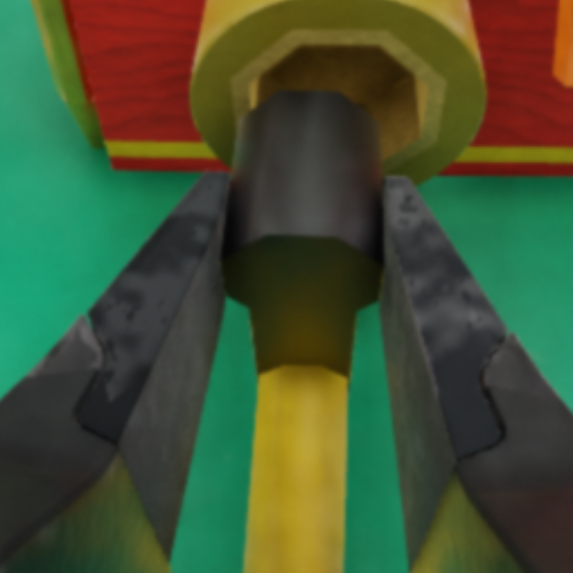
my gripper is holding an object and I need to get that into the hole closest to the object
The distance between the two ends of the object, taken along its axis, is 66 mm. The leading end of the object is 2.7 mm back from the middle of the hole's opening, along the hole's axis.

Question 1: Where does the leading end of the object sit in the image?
[309, 139]
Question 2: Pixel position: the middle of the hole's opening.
[338, 111]
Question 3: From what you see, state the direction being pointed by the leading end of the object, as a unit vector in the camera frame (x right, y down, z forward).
[0.05, -0.72, 0.69]
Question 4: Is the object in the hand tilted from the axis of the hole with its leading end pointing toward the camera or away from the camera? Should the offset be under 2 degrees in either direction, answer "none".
none
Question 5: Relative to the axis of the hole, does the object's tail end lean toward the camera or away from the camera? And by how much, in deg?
0 degrees
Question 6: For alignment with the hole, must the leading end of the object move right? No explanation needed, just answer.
yes
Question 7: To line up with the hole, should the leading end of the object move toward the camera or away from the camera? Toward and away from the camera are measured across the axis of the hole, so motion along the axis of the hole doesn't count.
toward
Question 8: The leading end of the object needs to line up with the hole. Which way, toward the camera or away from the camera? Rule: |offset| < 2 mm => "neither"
toward
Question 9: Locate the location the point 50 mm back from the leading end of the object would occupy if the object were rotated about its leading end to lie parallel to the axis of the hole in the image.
[299, 440]
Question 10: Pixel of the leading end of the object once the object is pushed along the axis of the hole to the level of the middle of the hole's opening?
[309, 127]
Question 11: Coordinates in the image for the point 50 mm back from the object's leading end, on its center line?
[293, 439]
